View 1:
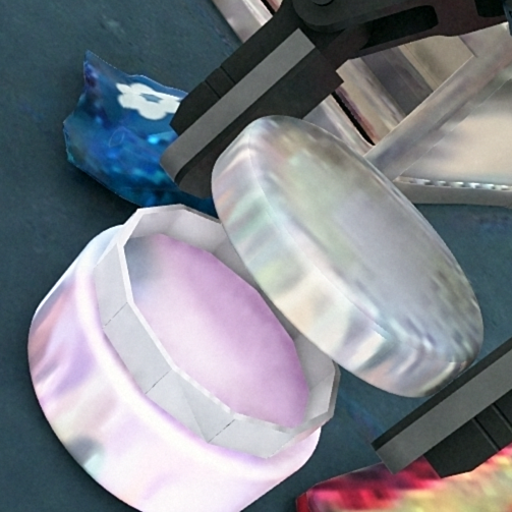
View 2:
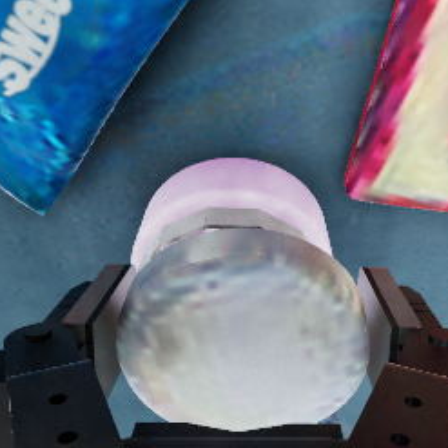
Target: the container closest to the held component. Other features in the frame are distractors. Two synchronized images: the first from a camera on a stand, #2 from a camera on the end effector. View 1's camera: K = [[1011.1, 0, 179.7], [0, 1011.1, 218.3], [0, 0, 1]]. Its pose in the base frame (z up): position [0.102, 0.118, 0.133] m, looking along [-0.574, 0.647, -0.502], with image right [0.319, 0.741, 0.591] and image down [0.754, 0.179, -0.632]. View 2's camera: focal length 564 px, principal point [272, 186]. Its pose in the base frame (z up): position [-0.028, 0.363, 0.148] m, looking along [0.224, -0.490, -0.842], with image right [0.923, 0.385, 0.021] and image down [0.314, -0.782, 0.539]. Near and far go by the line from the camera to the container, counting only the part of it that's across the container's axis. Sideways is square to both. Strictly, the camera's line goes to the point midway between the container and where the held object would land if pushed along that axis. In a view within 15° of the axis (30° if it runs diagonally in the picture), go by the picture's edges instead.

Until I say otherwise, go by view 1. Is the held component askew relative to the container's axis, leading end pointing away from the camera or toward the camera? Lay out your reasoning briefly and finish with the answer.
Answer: Leading end at [333, 263]
10 mm back along its center line: [370, 230]
If it were straight, that would be at [370, 230]
The difference has a component of 1.0 px away from the camera
At about 2.14 px/mm, that's 1.0 / 2.14 = 0.5 mm
Its rear end leans asin(0.5 / 10) = 3° that way, so its leading end points toward the camera
=> toward

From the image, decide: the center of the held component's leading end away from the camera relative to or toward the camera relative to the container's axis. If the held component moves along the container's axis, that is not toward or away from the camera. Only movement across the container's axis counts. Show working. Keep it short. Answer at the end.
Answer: View 1: leading end at [333, 263], container at [234, 310]
View 2: leading end at [244, 327], container at [230, 299]
Let g be the gap along the axis, d the offset away from view 1's camera, and s the offset downward in view 1
s ≈ 6.3 mm
In view 1 it looks 19.7 mm out along the axis: 0.85 g + 0.52 d - 0.01 s = 19.7
In view 2 it looks 6.5 mm out along the axis: 0.69 g - 0.69 d - 0.2 s = 6.5
Solving: g = 18.7 mm, d = 7.4 mm
=> away
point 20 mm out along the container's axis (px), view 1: [302, 246]
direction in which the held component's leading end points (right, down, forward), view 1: [-0.61, 0.64, 0.46]
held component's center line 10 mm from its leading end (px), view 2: [243, 358]
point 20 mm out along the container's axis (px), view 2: [226, 355]
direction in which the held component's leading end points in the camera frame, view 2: [-0.02, -0.50, 0.87]
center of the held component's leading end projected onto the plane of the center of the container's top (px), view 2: [246, 276]
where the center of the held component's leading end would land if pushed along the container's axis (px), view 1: [270, 321]

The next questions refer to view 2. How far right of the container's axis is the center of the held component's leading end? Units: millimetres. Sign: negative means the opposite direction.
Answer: 4.2

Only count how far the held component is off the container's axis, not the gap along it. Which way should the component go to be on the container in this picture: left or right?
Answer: left
